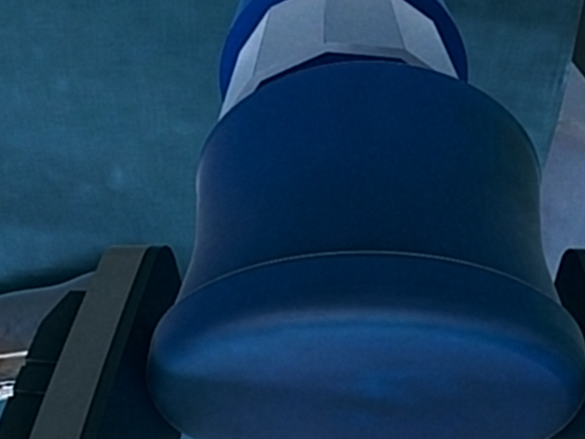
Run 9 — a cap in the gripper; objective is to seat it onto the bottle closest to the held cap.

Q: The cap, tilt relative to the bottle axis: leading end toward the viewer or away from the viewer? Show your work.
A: Leading end at (368, 198)
30 mm back along its center line: (367, 406)
If it were straight, that would be at (384, 373)
The difference has a component of 38.1 px away from the viewer
At about 5.62 px/mm, that's 38.1 / 5.62 = 6.8 mm
Its rear end leans asin(6.8 / 30) = 13° that way, so its leading end points toward the viewer
Final answer: Toward
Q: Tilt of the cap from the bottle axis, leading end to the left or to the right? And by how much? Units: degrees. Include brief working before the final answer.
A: Leading end at (368, 198)
30 mm back along its center line: (367, 406)
If it were straight, that would be at (384, 373)
The difference has a component of 19.4 px to the left
At about 9.52 px/mm, that's 19.4 / 9.52 = 2.0 mm
Its rear end leans asin(2.0 / 30) = 4° that way, so its leading end points to the right
Final answer: 4° right
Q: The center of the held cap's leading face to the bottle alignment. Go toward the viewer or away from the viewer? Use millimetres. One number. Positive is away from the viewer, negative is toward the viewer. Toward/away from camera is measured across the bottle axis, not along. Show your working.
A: Leading end at (368, 198), bottle at (349, 169)
Gap along the axis ≈ 6.8 mm
Pushed straight on, it lands at (366, 170)
Its miss has a component of 2.7 px away from the viewer
Scale that way ≈ 5.78 px/mm
Offset = 2.7 / 5.78 = 0.5 mm
Final answer: -0.5
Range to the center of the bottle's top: 9.0 cm
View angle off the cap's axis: 49°
